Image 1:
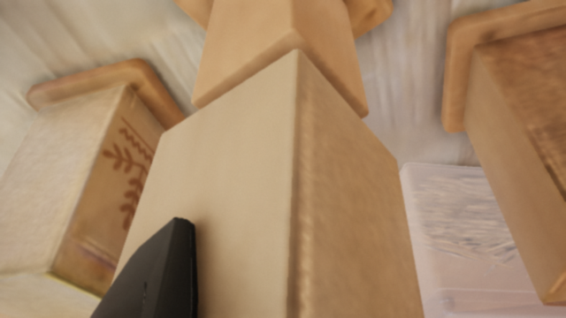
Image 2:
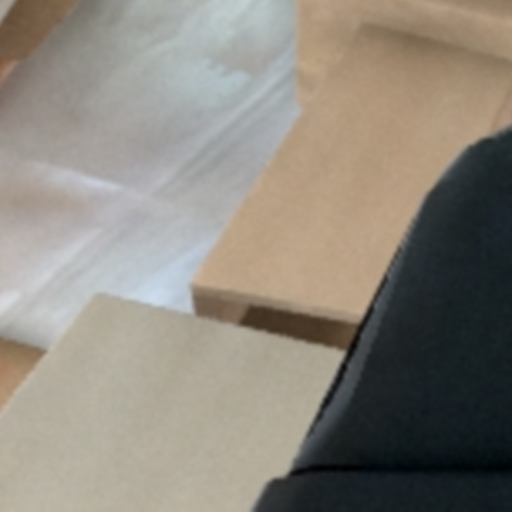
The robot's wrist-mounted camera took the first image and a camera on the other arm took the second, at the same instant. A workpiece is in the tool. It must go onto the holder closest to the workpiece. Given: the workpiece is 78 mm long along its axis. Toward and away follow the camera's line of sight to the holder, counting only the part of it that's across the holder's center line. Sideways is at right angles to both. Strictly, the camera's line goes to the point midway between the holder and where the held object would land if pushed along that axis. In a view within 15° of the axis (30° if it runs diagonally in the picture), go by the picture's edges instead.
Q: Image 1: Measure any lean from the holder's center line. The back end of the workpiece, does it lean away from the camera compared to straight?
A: Yes
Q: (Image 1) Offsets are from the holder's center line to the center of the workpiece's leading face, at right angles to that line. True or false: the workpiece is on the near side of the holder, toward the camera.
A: False
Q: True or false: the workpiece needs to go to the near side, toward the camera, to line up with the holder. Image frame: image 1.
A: True
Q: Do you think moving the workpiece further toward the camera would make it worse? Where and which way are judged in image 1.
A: No
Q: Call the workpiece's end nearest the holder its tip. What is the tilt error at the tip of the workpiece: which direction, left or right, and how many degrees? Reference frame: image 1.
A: Right, 3°
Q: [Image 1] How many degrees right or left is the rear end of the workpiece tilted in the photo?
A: 3° left.
